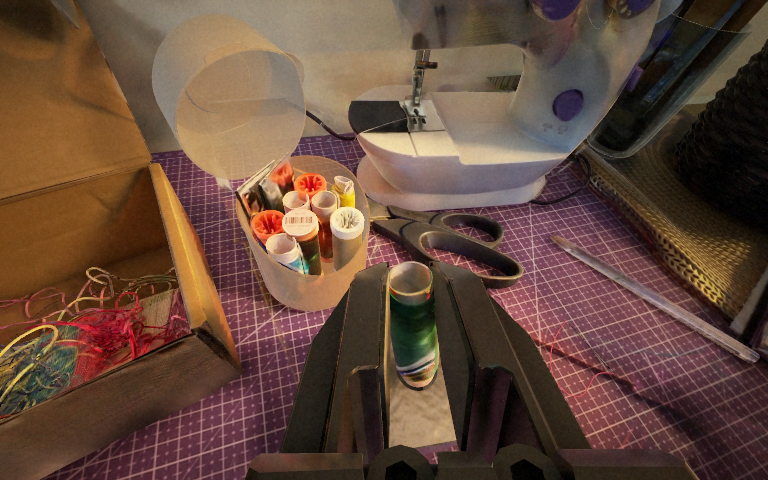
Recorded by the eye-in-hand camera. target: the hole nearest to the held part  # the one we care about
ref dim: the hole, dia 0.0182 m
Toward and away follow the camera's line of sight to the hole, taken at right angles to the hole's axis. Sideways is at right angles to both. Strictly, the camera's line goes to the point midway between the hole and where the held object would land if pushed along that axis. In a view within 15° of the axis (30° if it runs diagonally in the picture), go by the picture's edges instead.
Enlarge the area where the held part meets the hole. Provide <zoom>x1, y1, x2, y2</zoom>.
<zoom>340, 250, 540, 450</zoom>
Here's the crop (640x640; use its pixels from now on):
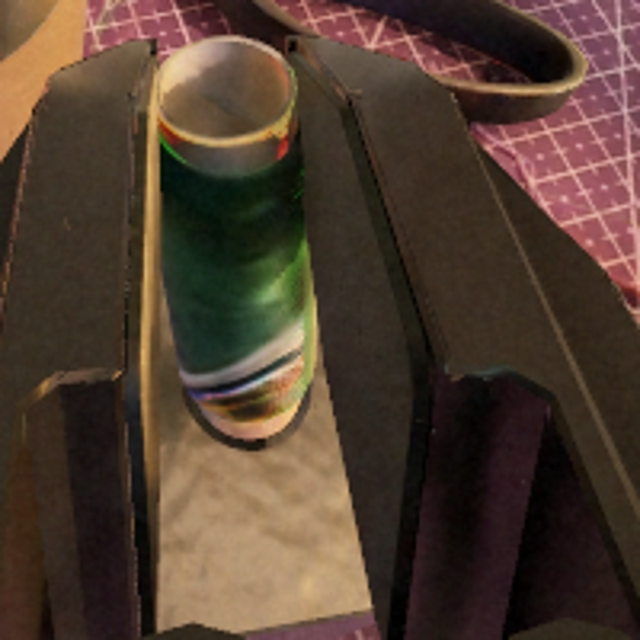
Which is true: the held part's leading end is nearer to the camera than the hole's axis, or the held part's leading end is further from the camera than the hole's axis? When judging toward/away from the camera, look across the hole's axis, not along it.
nearer
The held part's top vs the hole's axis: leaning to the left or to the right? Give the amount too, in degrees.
left, 16°
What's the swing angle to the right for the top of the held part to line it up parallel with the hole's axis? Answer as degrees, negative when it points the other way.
16
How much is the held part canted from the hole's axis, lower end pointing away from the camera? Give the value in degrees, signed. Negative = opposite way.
-4
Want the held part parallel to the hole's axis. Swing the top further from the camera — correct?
no
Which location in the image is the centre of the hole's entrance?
(246, 379)
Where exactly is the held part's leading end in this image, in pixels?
(248, 387)
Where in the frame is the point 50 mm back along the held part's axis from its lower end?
(227, 129)
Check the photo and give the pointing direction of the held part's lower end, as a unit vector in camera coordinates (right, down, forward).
[0.11, 0.75, 0.65]
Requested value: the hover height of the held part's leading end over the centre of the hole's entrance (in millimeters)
10.4 mm
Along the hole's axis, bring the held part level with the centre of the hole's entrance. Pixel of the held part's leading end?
(234, 409)
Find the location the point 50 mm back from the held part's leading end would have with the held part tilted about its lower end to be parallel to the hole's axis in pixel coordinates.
(346, 226)
